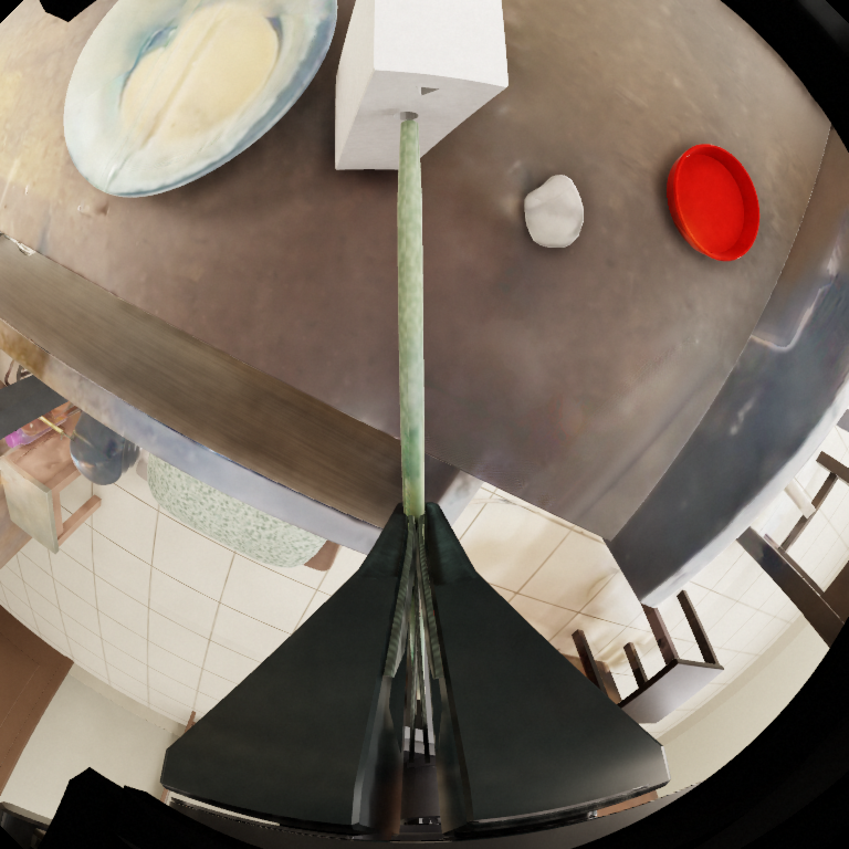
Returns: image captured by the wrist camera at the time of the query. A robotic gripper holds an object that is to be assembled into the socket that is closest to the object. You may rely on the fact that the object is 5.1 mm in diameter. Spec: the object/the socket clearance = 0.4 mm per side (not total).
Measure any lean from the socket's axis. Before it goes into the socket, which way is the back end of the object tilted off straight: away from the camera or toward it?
The back end is tilted 8° toward the camera.

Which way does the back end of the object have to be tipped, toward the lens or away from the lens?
Away from the lens

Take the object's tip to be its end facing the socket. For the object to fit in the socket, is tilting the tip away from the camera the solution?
No

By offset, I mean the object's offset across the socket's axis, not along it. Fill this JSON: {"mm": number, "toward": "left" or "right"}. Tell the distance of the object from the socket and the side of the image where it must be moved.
{"mm": 0.8, "toward": "left"}

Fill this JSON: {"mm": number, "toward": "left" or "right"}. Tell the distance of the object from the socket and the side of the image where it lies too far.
{"mm": 0.8, "toward": "right"}

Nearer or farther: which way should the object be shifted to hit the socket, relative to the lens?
Farther

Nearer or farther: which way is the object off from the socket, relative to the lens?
Nearer
